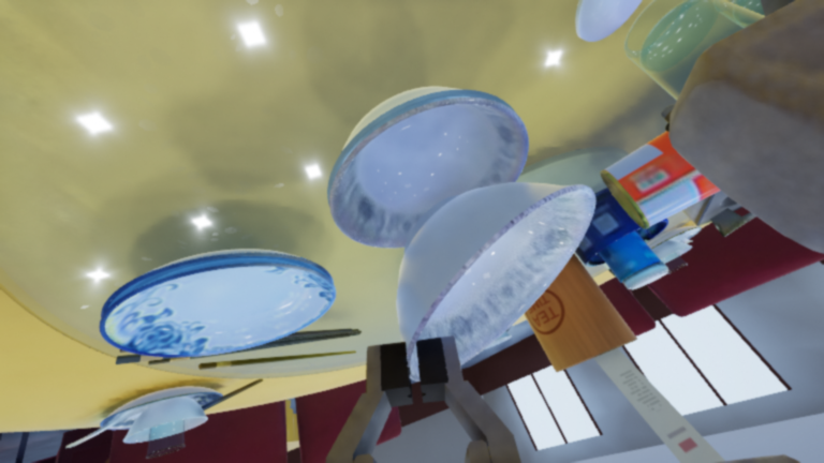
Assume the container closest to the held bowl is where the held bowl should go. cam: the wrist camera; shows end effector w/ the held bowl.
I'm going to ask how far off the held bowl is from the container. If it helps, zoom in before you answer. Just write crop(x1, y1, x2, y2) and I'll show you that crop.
crop(190, 0, 620, 430)
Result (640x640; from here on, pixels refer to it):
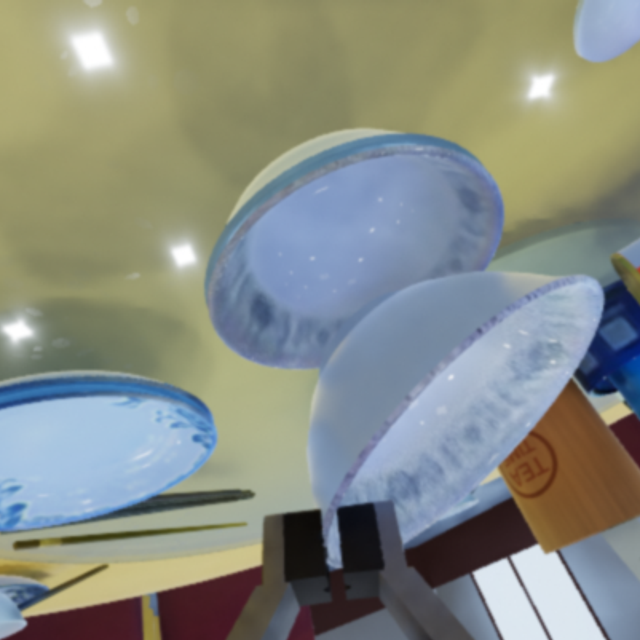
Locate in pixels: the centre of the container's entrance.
(363, 285)
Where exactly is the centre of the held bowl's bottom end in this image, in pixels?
(374, 348)
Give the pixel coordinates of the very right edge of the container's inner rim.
(500, 217)
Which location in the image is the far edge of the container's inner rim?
(391, 346)
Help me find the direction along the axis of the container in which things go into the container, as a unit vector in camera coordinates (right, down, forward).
[-0.33, -0.80, 0.51]
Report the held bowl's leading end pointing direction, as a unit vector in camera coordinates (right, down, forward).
[-0.58, -0.59, 0.56]
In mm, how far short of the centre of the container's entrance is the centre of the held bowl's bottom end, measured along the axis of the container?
23.3 mm
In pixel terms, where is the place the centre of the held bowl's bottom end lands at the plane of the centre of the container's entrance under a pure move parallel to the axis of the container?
(351, 300)
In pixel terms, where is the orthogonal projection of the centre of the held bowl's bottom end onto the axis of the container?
(387, 333)
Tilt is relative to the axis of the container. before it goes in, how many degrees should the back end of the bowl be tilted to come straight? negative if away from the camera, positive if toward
-4°
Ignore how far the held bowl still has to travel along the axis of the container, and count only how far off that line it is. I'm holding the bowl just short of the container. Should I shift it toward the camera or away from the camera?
I should shift it toward the camera.
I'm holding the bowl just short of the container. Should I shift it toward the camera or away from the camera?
I should shift it toward the camera.
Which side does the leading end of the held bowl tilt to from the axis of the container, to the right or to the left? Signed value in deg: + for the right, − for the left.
-19
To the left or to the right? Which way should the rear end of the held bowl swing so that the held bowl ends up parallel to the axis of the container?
Left
